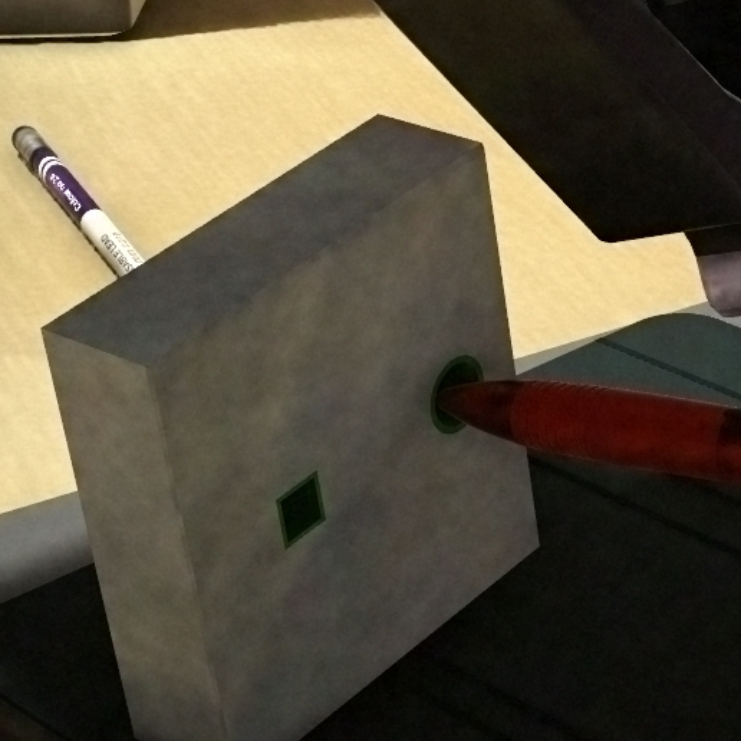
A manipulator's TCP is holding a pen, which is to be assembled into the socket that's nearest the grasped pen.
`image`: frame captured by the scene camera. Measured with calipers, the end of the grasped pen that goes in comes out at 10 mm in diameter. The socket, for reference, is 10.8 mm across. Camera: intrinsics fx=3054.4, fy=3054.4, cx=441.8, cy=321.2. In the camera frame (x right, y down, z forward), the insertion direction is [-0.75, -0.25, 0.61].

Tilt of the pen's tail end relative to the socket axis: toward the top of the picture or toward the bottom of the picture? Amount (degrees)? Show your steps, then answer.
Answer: Leading end at (440, 398)
50 mm back along its center line: (703, 440)
If it were straight, that would be at (693, 486)
The difference has a component of 47.2 px toward the top of the picture
At about 6.71 px/mm, that's 47.2 / 6.71 = 7.0 mm
Its tail end leans asin(7.0 / 50) = 8° that way, so its leading end points toward the bottom of the picture
So: up, 8 deg

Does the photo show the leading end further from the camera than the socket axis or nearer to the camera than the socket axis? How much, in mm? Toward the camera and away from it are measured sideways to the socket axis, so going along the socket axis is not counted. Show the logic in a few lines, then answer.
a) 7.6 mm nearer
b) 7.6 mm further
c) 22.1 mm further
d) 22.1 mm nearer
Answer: Leading end at (440, 398), socket at (457, 394)
Gap along the axis ≈ 2.9 mm
Pushed straight in, it lands at (427, 394)
Its miss has a component of 28.4 px nearer to the camera
Scale that way ≈ 3.76 px/mm
Offset = 28.4 / 3.76 = 7.6 mm
So: a
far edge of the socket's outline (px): (476, 401)
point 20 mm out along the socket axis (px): (553, 427)
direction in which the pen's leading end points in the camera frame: [-0.78, -0.11, 0.61]
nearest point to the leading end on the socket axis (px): (470, 399)
